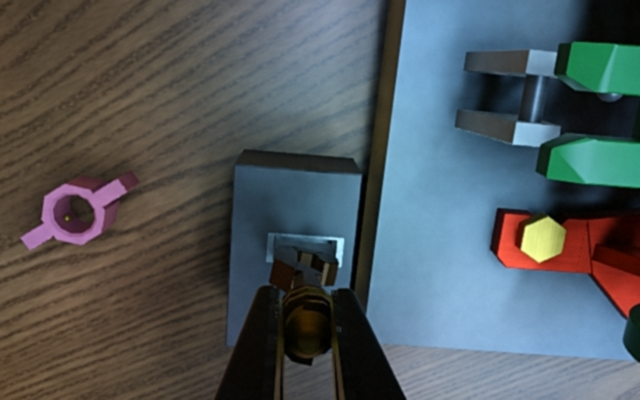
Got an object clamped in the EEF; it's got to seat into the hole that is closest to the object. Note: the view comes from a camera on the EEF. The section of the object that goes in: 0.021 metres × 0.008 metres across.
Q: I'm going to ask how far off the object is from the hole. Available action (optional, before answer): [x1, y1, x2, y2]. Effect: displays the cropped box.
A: [180, 150, 430, 400]
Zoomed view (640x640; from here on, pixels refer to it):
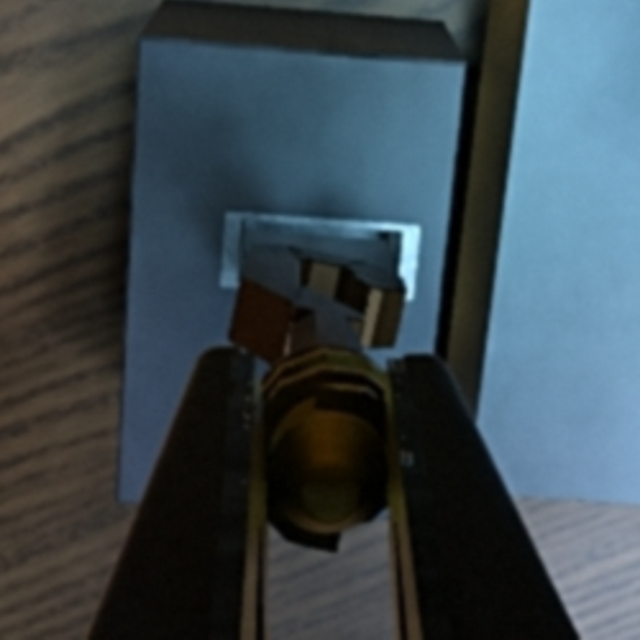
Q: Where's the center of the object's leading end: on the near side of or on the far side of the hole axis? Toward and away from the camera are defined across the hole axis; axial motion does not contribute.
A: Far side
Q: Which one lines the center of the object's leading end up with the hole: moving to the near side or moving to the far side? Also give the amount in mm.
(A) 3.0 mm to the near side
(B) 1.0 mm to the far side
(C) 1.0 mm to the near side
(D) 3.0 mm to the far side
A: A
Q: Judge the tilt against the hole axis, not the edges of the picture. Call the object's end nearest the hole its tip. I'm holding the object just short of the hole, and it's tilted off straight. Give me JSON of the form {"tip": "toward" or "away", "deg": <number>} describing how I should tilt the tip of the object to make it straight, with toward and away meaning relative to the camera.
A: {"tip": "toward", "deg": 8}
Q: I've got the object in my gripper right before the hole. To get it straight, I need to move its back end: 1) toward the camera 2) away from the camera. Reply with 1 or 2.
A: 2
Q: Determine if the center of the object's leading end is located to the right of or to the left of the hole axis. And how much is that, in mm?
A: Left, 0.1 mm
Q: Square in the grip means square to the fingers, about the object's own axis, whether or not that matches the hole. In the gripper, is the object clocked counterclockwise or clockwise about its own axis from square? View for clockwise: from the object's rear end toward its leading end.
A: Clockwise
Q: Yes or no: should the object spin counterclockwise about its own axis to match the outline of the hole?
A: Yes
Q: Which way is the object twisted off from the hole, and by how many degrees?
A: Clockwise, 8°
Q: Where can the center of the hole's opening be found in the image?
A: [320, 256]
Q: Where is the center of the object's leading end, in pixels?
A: [319, 280]
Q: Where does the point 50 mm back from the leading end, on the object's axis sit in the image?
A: [324, 395]
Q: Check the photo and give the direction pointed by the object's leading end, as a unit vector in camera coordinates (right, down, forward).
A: [-0.04, -0.11, 0.99]
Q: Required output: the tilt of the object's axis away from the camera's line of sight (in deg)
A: 13°
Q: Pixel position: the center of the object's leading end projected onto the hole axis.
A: [320, 260]
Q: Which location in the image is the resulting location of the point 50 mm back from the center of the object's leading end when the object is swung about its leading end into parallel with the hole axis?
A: [322, 463]
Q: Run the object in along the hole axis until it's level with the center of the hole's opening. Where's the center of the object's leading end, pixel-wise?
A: [319, 277]
